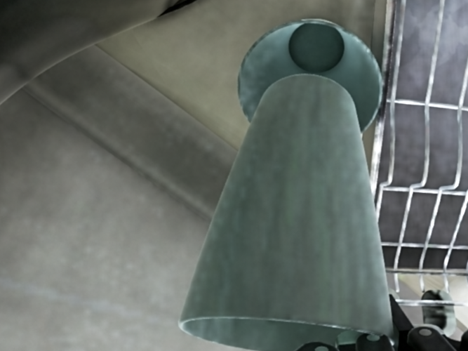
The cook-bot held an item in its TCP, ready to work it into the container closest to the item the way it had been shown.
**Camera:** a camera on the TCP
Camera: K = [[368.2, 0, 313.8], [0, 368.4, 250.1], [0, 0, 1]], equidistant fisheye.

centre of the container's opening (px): (309, 90)
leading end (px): (307, 106)
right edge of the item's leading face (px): (352, 112)
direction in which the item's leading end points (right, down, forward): [0.07, -0.92, 0.39]
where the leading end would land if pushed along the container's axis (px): (309, 97)
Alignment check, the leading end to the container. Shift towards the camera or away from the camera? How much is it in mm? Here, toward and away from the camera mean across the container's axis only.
towards, 4.3 mm
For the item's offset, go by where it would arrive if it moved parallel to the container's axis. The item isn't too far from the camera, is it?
Yes, it is.
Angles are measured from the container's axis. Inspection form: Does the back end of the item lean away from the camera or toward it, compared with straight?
The back end leans 23° away from the camera.
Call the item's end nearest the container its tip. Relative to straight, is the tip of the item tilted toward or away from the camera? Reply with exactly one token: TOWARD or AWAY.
TOWARD
